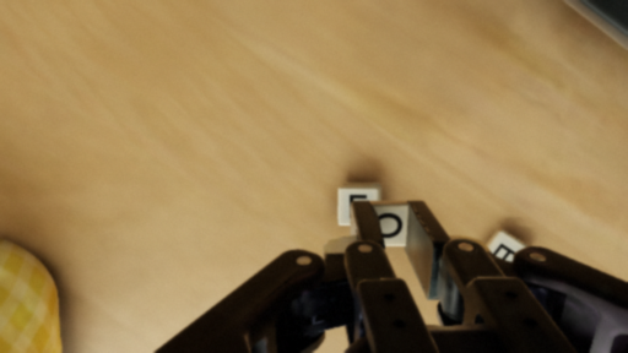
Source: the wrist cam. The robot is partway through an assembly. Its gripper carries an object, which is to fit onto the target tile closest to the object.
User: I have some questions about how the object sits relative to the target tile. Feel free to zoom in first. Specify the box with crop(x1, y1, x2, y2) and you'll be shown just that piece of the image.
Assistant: crop(300, 130, 450, 280)
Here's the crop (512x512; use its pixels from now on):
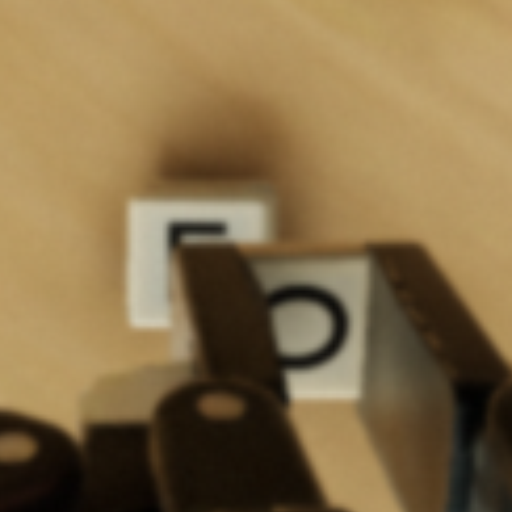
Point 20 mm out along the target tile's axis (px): (203, 303)
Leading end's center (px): (291, 313)
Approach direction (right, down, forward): [0.07, -0.18, 0.98]

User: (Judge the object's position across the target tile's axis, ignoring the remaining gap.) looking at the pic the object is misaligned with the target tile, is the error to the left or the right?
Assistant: to the right

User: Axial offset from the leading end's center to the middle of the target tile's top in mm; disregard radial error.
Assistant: Unclear from nearly end-on: about 8 to 29 mm. A side view would help.
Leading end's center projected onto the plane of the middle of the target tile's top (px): (273, 260)

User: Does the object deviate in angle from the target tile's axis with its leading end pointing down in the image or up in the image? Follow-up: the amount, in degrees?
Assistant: Can't tell exactly from this view: somewhere between 19° up and 10° down. I'd look again from closer, or from another side.

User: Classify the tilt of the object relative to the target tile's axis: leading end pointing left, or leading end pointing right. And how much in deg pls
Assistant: Hard to tell from this view: somewhere between 19° left and 9° right. I'd look again from closer, or from another side.

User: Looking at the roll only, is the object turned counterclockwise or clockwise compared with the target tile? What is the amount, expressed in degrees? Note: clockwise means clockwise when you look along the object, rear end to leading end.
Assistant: 0°
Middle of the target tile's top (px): (198, 262)

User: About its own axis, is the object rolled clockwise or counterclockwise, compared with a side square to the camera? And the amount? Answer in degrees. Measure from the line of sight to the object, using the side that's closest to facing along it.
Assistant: Clockwise, 24°
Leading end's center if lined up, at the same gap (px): (205, 315)
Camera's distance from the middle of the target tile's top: 19.8 cm
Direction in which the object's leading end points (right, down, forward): [-0.02, -0.33, 0.94]
